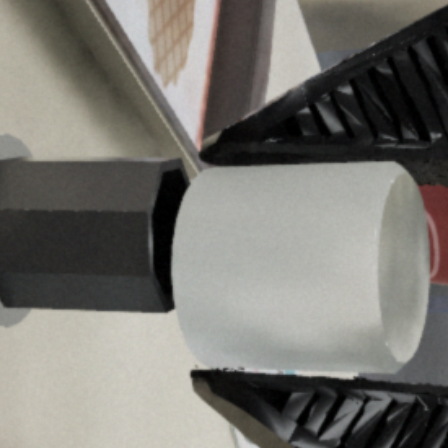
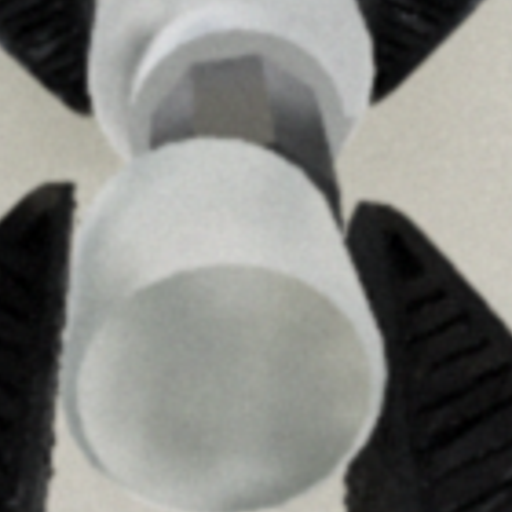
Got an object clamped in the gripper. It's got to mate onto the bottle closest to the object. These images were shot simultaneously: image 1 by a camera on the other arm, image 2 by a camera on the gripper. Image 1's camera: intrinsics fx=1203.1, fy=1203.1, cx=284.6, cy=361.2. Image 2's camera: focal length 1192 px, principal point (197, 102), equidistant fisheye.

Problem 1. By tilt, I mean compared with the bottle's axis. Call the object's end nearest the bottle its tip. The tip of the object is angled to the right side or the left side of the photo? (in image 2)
It is angled to the left side.

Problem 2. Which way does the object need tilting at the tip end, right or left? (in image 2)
Right

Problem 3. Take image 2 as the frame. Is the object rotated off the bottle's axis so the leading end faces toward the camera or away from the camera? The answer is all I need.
Away

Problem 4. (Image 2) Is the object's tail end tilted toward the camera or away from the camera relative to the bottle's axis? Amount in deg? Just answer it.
Toward, 8.2°
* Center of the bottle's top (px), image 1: (173, 235)
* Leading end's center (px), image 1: (217, 268)
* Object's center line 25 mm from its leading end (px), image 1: (395, 268)
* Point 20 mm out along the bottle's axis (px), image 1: (317, 237)
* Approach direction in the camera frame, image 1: [-0.97, -0.04, 0.23]
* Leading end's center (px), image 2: (208, 264)
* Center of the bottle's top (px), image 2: (248, 232)
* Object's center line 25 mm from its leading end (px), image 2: (224, 389)
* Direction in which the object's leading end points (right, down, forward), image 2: [-0.04, -0.29, 0.96]
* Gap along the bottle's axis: 6.2 mm
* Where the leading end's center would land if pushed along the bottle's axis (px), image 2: (206, 232)
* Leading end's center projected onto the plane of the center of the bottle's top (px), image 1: (173, 267)
